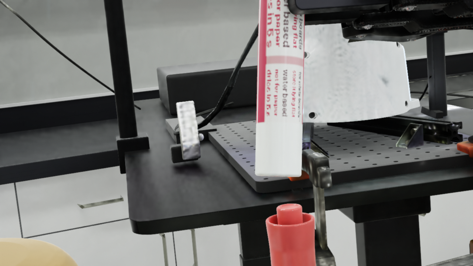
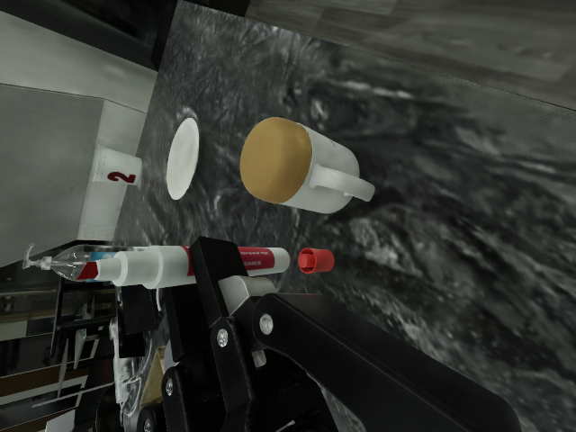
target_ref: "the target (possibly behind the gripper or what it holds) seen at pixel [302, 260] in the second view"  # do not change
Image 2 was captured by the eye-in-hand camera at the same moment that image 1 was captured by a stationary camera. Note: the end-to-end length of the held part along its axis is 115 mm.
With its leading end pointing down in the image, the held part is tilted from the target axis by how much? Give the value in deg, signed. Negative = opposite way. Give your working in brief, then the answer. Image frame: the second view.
Leading end at (280, 260)
50 mm back along its center line: (228, 262)
If it were straight, that would be at (214, 260)
The difference has a component of 2.1 px down in the image
At about 1.84 px/mm, that's 2.1 / 1.84 = 1.1 mm
Its tail end leans asin(1.1 / 50) = 1° that way, so its leading end points up in the image
So: -1
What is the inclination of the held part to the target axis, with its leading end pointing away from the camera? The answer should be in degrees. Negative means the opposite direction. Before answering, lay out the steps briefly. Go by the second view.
Leading end at (280, 260)
50 mm back along its center line: (228, 262)
If it were straight, that would be at (214, 260)
The difference has a component of 11.5 px towards the camera
At about 0.89 px/mm, that's 11.5 / 0.89 = 12.9 mm
Its tail end leans asin(12.9 / 50) = 15° that way, so its leading end points away from the camera
So: 15
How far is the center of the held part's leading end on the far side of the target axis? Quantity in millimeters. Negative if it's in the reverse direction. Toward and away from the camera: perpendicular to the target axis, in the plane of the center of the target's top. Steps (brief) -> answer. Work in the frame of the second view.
The second view: leading end at (280, 260), target at (302, 260)
The first view: leading end at (278, 176), target at (289, 206)
Let g be the gap along the axis, d the offset away from the second view's camera, and s the offset downward in the second view
s ≈ -0.8 mm
In the second view it looks 15.5 mm out along the axis: 0.69 g + 0.72 d = 15.5
In the first view it looks 11.2 mm out along the axis: 0.97 g - 0.25 d - 0.07 s = 11.2
Solving: g = 13.7 mm, d = 8.4 mm
So: 8.4
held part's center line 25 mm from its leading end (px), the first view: (279, 108)
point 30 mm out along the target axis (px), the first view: (283, 128)
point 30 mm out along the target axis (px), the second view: (269, 261)
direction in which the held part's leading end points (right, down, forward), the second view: [0.53, 0.12, 0.84]
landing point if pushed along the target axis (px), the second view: (294, 259)
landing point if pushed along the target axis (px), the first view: (280, 212)
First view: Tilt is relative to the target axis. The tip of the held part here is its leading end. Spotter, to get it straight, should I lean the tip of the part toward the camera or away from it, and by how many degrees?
Away from the camera, 14°
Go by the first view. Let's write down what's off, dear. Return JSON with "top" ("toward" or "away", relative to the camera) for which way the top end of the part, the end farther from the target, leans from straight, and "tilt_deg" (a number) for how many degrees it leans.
{"top": "away", "tilt_deg": 14}
